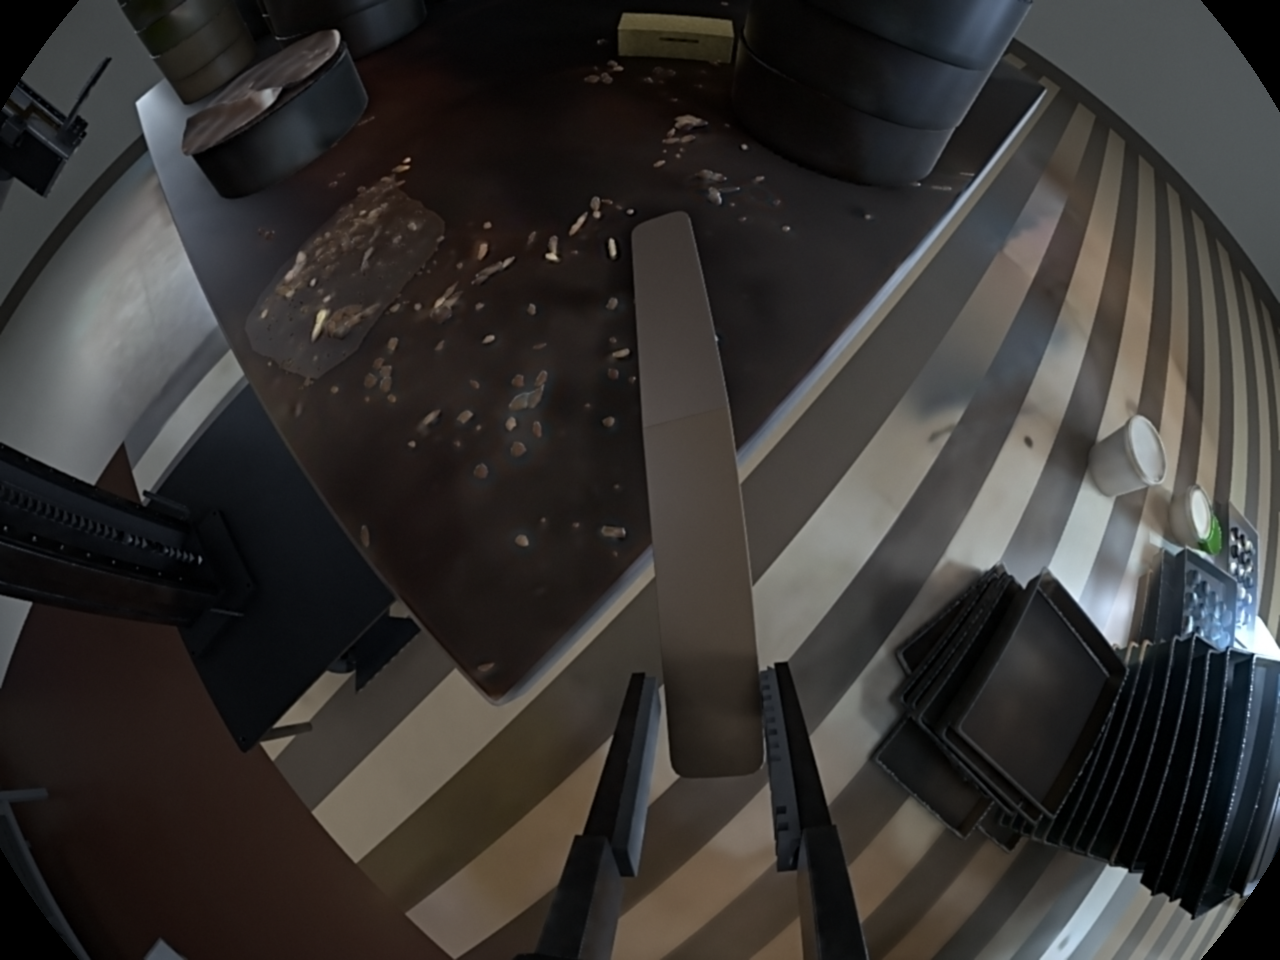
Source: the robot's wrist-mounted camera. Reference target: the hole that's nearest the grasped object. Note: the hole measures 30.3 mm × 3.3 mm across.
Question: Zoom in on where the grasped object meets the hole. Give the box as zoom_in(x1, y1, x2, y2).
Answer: zoom_in(270, 0, 860, 590)
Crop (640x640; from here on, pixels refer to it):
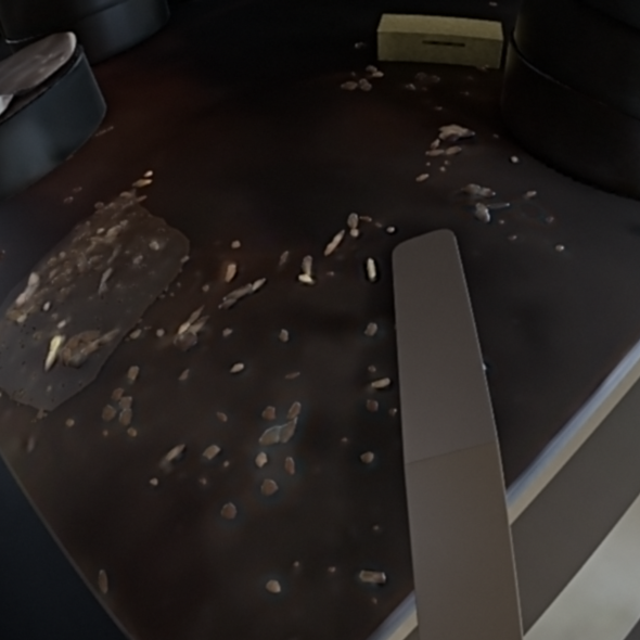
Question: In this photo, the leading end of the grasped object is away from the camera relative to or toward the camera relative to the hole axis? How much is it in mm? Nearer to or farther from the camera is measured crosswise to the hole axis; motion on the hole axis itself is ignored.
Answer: Toward, 2.3 mm
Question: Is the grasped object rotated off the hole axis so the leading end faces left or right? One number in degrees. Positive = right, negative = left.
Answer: -7
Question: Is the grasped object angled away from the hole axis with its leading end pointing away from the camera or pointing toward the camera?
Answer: Away
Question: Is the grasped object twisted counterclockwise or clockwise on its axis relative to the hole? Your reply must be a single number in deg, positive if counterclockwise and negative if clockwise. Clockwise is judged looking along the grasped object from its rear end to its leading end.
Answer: +23
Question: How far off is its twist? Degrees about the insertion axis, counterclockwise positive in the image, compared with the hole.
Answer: +23
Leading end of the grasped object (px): [421, 236]
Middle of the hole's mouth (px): [443, 43]
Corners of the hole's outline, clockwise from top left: [422, 40], [465, 43], [464, 47], [422, 44]
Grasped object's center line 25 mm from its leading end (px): [426, 270]
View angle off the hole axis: 23°
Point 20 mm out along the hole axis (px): [442, 53]
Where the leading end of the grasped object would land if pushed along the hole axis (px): [440, 40]
